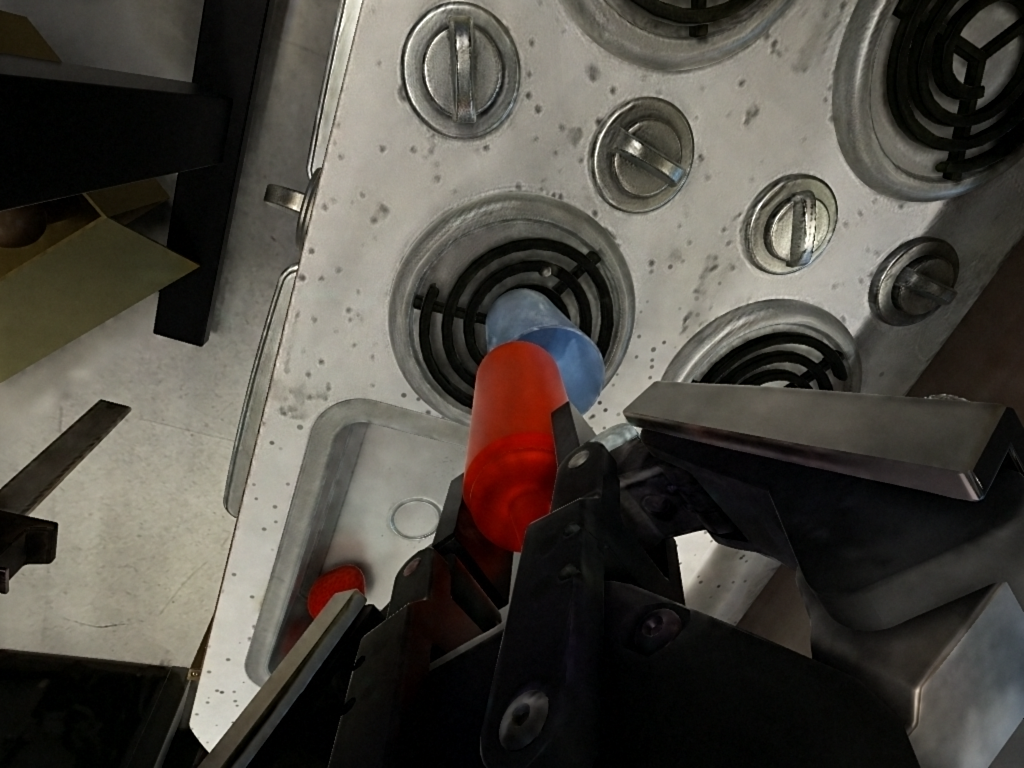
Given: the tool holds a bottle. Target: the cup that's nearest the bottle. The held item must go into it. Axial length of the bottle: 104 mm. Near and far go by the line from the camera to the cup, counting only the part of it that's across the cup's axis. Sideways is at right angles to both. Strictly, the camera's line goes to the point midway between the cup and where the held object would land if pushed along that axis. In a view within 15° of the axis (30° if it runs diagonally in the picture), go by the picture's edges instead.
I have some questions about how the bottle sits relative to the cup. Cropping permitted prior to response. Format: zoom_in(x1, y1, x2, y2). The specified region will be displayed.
zoom_in(320, 230, 710, 620)
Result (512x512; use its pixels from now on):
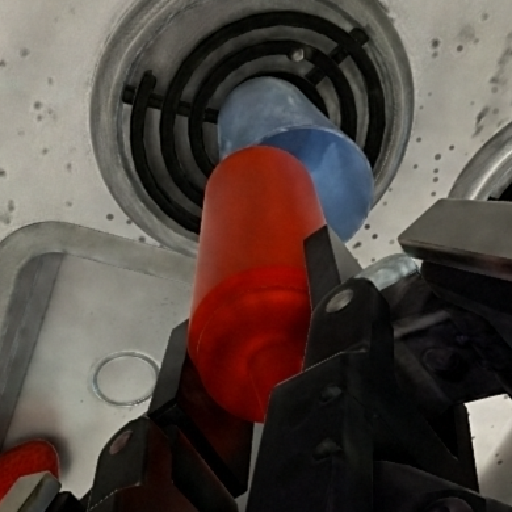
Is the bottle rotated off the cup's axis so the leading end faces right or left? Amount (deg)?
Right, 5 degrees
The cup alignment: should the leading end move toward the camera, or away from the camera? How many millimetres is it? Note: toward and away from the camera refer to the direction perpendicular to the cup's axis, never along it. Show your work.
Leading end at (260, 197), cup at (299, 197)
Gap along the axis ≈ 5.5 mm
Pushed straight in, it lands at (257, 189)
Its miss has a component of 24.0 px toward the camera
Scale that way ≈ 2.85 px/mm
Offset = 24.0 / 2.85 = 8.4 mm
So: Away, 8.4 mm
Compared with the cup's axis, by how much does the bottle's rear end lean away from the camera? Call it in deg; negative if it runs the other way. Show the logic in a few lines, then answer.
Leading end at (260, 197)
50 mm back along its center line: (267, 271)
If it were straight, that would be at (293, 286)
The difference has a component of 22.3 px toward the camera
At about 3.51 px/mm, that's 22.3 / 3.51 = 6.4 mm
Its rear end leans asin(6.4 / 50) = 7° that way, so its leading end points away from the camera
So: -7
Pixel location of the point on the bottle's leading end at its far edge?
(279, 243)
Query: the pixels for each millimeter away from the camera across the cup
2.8
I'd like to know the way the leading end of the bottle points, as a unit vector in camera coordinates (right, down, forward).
[-0.02, -0.36, 0.93]
